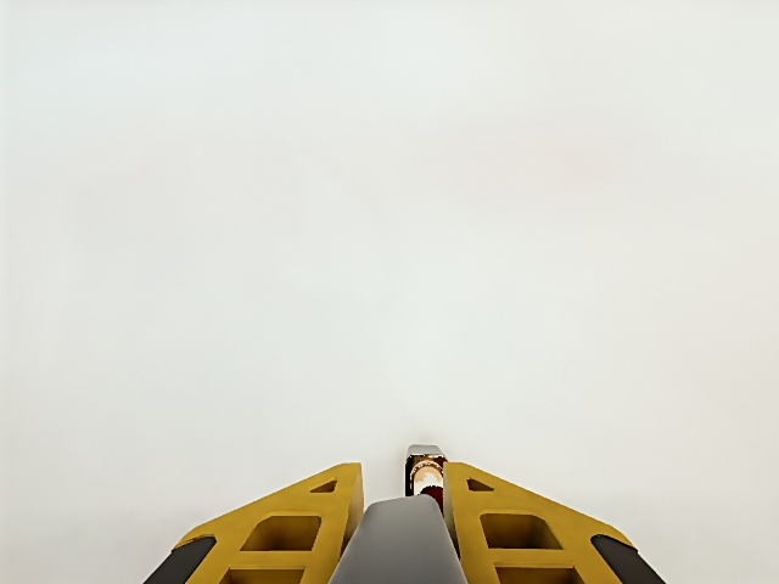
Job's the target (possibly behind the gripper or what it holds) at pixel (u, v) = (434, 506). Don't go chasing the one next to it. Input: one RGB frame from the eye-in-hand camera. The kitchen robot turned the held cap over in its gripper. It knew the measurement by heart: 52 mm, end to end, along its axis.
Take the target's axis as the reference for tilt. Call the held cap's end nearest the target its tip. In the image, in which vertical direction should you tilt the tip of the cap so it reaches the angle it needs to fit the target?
Up
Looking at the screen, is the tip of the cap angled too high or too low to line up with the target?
Too low
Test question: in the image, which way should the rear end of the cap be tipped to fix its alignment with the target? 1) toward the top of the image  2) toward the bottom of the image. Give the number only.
2
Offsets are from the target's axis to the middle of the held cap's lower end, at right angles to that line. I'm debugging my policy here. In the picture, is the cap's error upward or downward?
Downward
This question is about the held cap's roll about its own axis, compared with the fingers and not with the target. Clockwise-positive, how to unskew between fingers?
+9°
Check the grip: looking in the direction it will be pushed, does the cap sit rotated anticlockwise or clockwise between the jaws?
It sits rotated anticlockwise between the jaws.
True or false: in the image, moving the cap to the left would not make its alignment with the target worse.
False
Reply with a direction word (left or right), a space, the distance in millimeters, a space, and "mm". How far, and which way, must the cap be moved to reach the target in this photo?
right 6.3 mm
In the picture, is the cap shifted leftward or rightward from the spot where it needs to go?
It's shifted leftward.
